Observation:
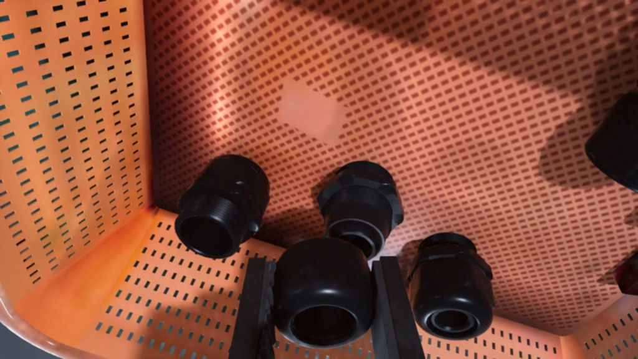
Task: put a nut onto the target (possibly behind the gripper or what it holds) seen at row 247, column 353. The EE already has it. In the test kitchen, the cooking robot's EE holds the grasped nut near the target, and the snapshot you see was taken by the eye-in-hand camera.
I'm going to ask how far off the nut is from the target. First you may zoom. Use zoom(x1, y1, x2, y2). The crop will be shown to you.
zoom(230, 159, 430, 359)
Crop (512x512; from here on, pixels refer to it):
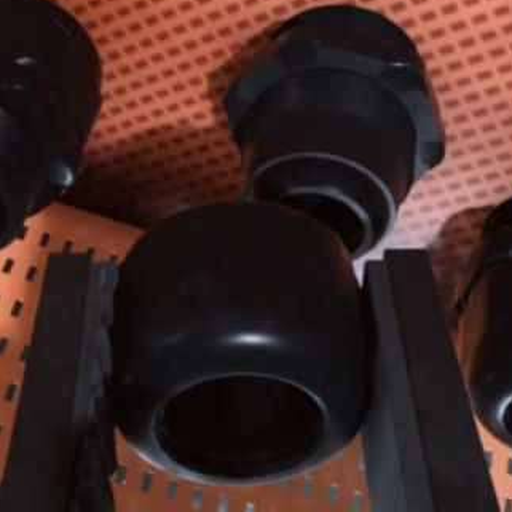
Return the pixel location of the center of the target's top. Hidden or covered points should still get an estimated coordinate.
(315, 227)
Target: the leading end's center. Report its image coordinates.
(236, 283)
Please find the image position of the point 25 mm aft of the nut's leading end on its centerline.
(241, 419)
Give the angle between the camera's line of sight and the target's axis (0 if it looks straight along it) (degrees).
48°
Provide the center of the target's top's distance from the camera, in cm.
17.5 cm
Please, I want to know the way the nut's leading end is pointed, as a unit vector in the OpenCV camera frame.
[-0.02, -0.58, 0.81]
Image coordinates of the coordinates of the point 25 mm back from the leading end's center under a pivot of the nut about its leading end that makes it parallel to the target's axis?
(203, 420)
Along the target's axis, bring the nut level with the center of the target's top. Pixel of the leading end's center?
(253, 211)
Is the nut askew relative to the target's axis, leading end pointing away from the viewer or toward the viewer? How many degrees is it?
away, 4°
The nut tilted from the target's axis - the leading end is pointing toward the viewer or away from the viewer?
away
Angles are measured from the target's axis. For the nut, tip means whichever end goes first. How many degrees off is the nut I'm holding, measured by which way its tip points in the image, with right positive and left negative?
-12°
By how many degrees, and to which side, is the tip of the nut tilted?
12° to the left
